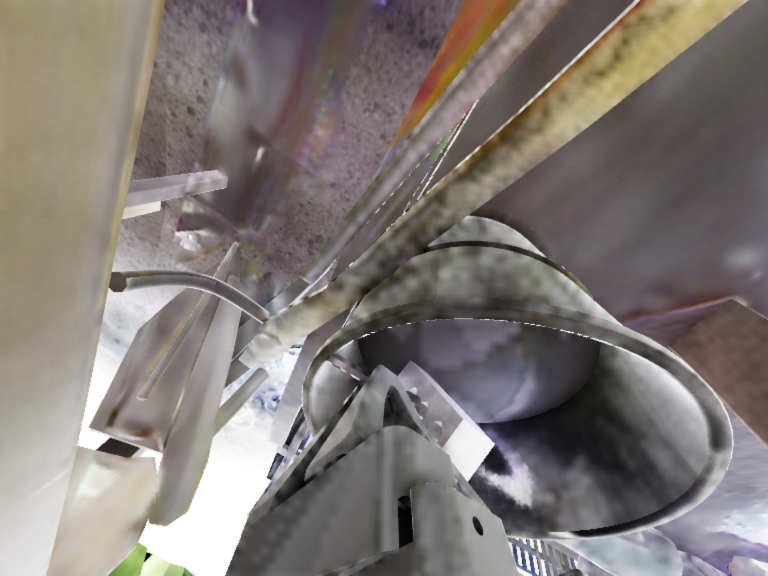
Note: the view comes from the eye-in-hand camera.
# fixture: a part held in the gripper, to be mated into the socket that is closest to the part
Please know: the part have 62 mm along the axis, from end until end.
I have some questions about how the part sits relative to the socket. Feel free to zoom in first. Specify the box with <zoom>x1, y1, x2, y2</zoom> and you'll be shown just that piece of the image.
<zoom>350, 320, 470, 440</zoom>
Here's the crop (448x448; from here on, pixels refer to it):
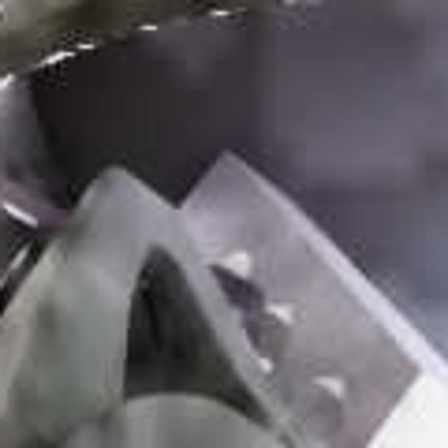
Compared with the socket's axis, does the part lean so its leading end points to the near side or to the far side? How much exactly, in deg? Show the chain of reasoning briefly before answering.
If it were straight, the part would be seen about 62° from end-on
It's seen about 51° from end-on
Its tail end leans 62 - 51 = 11° to the near side, so its leading end points to the far side
So: 11° to the far side
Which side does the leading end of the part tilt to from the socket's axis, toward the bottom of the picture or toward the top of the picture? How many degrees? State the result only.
6° up
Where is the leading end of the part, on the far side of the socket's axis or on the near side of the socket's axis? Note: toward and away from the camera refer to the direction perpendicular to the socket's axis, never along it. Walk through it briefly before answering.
Leading end at (241, 322), socket at (263, 341)
Gap along the axis ≈ 9.5 mm
Pushed straight in, it lands at (285, 356)
Its miss has a component of 26.6 px to the near side
Scale that way ≈ 3.34 px/mm
Offset = 26.6 / 3.34 = 8.0 mm
So: Near side
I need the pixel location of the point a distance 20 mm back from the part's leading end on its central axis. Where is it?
(147, 267)
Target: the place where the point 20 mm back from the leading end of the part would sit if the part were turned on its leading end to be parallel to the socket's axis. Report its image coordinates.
(145, 248)
